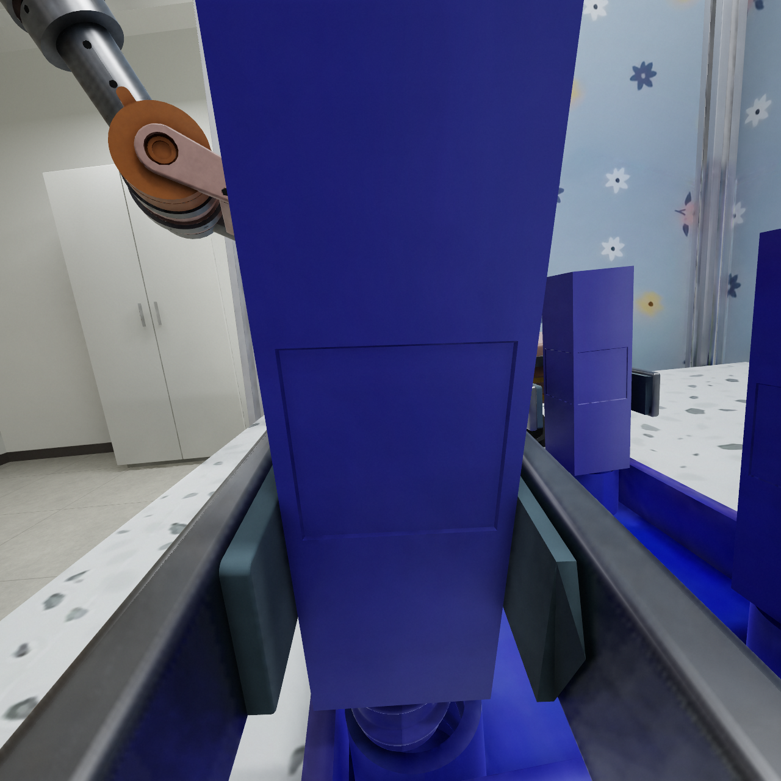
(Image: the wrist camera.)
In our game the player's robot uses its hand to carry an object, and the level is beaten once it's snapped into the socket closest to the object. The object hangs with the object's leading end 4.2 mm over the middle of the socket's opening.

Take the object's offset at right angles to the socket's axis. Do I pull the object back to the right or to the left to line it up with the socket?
right
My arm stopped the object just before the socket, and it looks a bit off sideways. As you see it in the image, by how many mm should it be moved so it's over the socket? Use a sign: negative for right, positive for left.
-3.3 mm
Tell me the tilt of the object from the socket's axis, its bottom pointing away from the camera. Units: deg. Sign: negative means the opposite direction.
12
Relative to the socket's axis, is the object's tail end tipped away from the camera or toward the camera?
toward
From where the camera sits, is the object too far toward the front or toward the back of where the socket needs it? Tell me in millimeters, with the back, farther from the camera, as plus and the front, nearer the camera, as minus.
-3.7 mm
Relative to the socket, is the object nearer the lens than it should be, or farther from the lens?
Nearer
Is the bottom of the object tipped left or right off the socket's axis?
left
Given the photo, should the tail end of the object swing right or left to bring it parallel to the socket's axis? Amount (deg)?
left, 4°
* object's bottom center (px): x=398, y=697
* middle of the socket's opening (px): x=412, y=694
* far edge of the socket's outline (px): x=406, y=650
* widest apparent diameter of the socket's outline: 105 px
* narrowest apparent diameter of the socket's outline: 101 px
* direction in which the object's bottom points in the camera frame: [0.02, 0.92, 0.39]
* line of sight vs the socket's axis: 40°
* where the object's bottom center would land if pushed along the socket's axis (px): x=400, y=712
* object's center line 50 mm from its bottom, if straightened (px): x=374, y=496
